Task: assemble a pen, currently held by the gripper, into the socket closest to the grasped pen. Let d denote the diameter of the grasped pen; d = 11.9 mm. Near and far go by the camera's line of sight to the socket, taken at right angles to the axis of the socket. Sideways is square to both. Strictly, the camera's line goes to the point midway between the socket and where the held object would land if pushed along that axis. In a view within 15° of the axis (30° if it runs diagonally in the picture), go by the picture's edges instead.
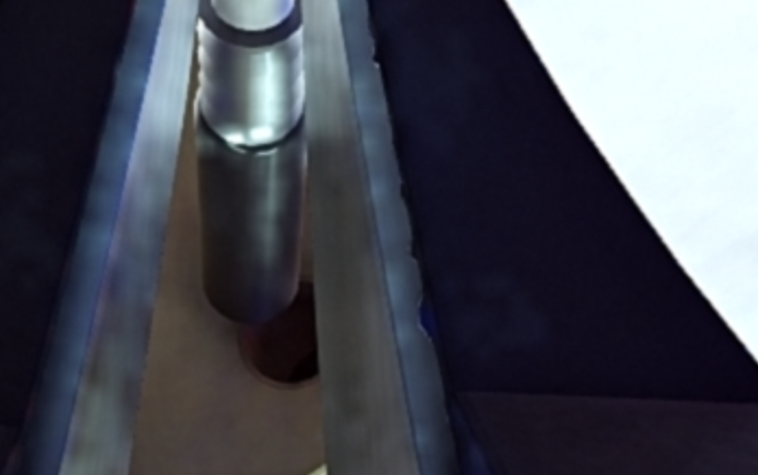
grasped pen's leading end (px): (250,281)
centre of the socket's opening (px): (293,330)
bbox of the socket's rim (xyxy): [243, 281, 344, 382]
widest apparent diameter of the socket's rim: 106 px
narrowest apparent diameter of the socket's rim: 96 px
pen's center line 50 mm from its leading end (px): (252,44)
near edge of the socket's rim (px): (319,373)
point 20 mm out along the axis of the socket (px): (246,253)
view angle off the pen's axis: 26.2°
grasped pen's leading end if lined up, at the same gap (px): (289,324)
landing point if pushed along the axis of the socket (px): (253,287)

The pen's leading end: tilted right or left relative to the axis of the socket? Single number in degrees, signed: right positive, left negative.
-14.3

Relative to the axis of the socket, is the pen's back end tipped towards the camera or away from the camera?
towards

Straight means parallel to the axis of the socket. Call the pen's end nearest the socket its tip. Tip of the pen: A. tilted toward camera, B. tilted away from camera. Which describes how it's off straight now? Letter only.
B

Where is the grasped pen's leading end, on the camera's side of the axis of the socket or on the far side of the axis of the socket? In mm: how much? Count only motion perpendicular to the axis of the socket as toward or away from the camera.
far side, 8 mm

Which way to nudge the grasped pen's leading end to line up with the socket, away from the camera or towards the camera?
towards
